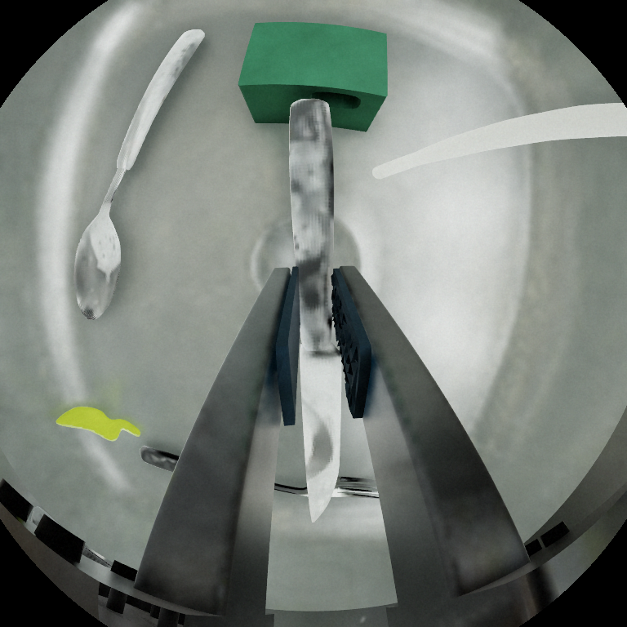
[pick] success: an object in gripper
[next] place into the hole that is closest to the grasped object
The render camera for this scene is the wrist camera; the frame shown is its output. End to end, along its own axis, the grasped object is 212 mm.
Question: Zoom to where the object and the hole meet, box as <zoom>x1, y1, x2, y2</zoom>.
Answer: <zoom>230, 40, 400, 210</zoom>
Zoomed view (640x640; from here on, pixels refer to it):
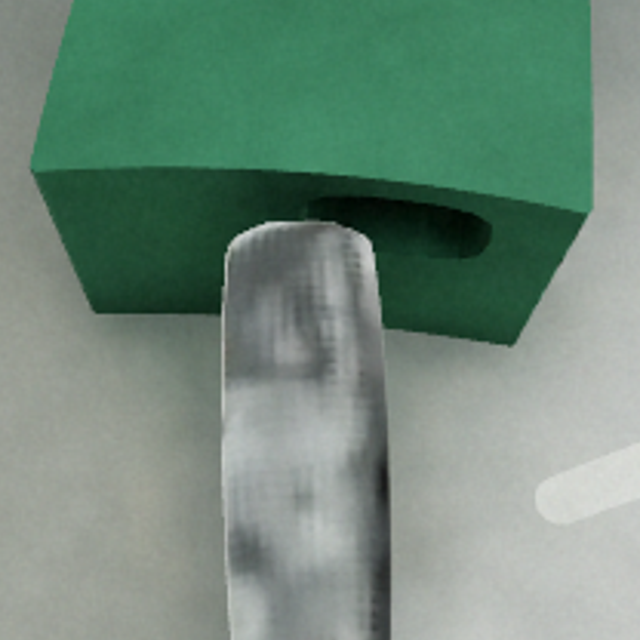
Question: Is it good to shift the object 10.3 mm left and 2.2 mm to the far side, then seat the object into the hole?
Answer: Not yet. That move goes the wrong way. Swing the object's rear end 6° left and 4° to the far side, pivoting on its leading end. Shift the object 10.3 mm right and 2.2 mm to the far side. Then guide it straight in.
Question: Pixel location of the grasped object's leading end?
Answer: [299, 231]
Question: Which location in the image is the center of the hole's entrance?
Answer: [395, 227]
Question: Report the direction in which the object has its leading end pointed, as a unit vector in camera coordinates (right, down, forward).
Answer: [-0.02, -0.98, -0.19]
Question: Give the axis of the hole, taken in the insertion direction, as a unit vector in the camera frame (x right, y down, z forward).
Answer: [0.09, -0.96, -0.25]
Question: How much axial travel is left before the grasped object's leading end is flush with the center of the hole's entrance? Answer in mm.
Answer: 3.1 mm
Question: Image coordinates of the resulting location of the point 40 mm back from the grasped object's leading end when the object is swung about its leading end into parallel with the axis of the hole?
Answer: [263, 564]
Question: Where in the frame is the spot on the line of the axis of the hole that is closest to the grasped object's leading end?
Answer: [393, 249]
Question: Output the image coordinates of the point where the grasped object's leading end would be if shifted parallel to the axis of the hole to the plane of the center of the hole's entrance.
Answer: [302, 209]
